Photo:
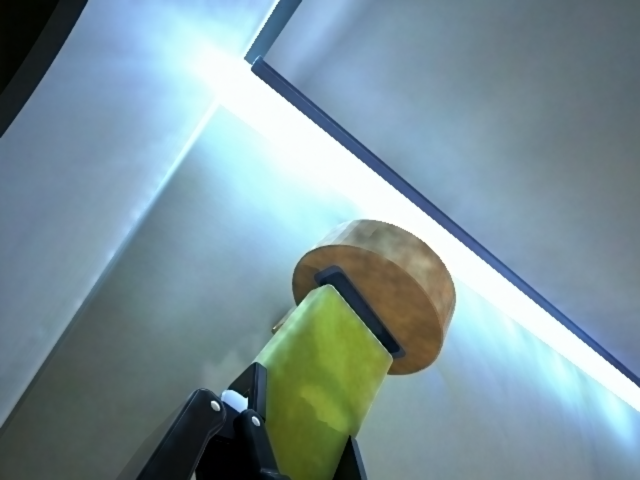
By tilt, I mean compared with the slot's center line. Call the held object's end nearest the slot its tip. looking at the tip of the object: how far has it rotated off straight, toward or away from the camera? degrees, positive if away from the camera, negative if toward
-5°
